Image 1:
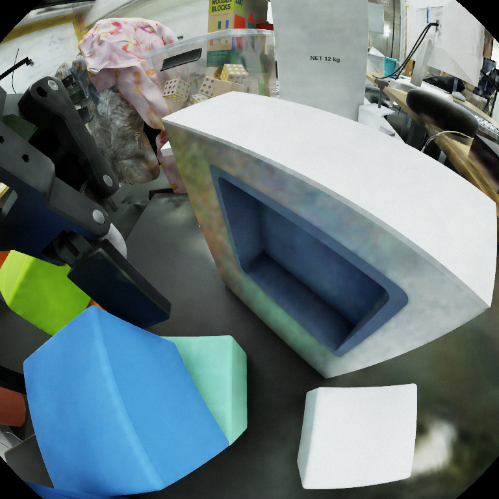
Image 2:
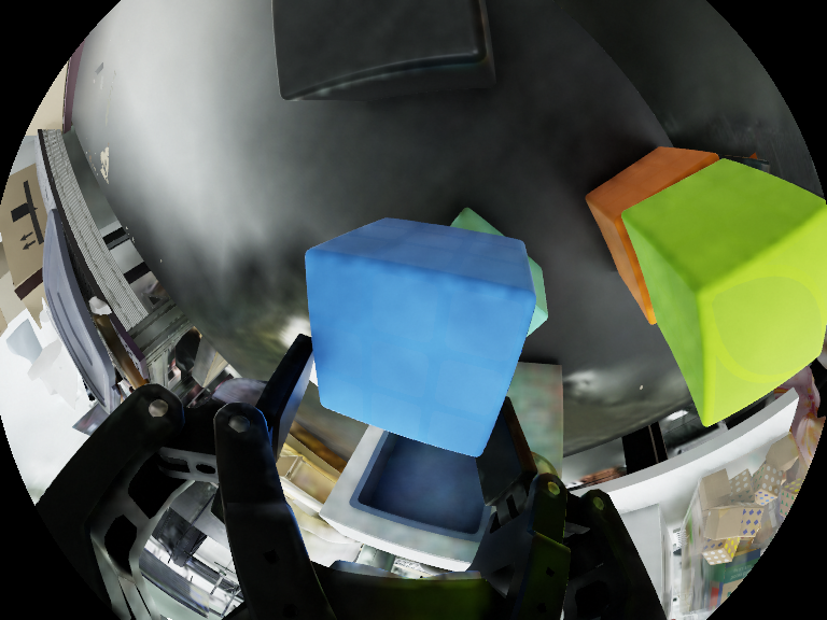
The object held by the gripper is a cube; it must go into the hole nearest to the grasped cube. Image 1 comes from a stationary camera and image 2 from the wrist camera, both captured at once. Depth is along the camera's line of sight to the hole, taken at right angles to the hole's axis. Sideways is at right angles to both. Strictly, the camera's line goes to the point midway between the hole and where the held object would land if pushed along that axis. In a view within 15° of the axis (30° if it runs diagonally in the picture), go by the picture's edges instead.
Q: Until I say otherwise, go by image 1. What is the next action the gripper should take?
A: Tilt the cube's rear end 8 deg down in the image and 10 deg closer to the camera, pivoting on its leading end. Shift the cube 3.5 mm up in the image and 6.6 mm closer to the camera. Then guide it straight in.
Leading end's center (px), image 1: [168, 391]
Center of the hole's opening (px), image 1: [286, 278]
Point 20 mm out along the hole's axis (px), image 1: [245, 315]
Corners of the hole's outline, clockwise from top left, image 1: [216, 174], [398, 299], [333, 351], [240, 268]
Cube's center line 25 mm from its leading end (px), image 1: [123, 413]
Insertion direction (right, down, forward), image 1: [0.73, -0.59, 0.34]
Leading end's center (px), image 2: [418, 384]
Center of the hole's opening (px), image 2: [430, 470]
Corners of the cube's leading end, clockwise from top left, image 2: [379, 333], [497, 363], [478, 460], [316, 406]
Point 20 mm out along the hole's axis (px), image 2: [426, 451]
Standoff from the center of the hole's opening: 59.6 mm
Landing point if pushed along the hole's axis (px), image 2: [432, 458]
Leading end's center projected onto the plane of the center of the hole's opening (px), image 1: [288, 289]
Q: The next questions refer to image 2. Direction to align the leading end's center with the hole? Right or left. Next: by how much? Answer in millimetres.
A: 2.2 mm left
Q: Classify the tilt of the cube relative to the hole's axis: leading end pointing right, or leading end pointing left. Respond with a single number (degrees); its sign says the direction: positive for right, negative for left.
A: -13
